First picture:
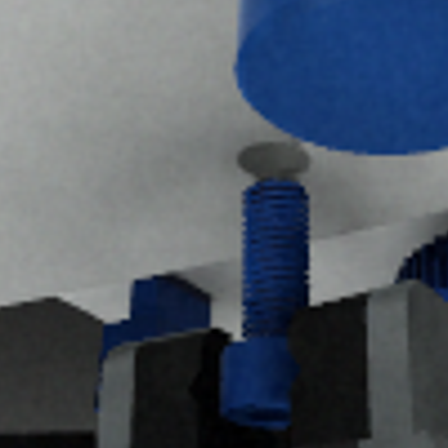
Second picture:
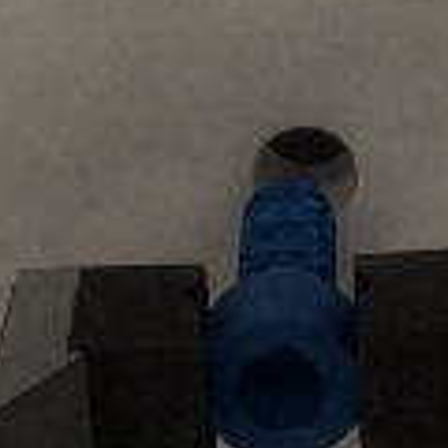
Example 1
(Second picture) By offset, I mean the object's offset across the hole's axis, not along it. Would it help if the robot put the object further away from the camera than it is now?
No
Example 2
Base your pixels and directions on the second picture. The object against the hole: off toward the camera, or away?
away
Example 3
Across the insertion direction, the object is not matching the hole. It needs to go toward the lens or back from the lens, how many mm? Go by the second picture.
Toward the lens, 3.2 mm.
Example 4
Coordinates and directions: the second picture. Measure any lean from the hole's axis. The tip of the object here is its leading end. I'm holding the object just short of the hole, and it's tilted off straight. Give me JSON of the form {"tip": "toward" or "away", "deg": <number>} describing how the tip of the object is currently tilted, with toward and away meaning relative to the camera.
{"tip": "toward", "deg": 4}
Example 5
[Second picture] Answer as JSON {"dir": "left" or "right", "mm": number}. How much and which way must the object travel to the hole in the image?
{"dir": "right", "mm": 1.1}
